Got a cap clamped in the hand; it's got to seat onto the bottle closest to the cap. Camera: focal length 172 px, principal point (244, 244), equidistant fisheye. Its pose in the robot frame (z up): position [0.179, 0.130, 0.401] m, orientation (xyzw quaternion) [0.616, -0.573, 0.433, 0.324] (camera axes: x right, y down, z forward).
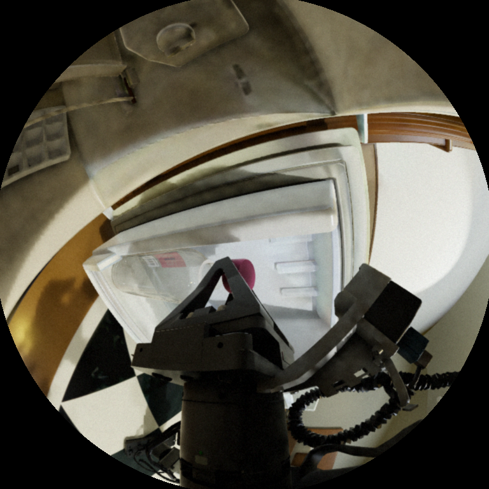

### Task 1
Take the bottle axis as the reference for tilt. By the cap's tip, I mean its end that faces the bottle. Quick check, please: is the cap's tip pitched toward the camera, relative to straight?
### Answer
No
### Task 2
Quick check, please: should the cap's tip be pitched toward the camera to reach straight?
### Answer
Yes
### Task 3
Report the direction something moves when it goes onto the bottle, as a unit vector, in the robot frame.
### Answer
[0.00, 0.00, -1.00]
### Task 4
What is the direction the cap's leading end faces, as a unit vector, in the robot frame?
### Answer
[0.00, -0.11, -0.99]
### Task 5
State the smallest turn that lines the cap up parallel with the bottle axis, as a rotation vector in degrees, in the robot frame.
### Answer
[6, 0, 0]
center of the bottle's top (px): (216, 276)
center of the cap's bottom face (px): (232, 276)
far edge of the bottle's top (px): (224, 276)
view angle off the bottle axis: 56 deg
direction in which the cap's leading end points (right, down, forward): [-0.85, 0.11, 0.51]
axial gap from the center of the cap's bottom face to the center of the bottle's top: 15 mm
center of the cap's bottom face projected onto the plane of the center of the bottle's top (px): (218, 276)
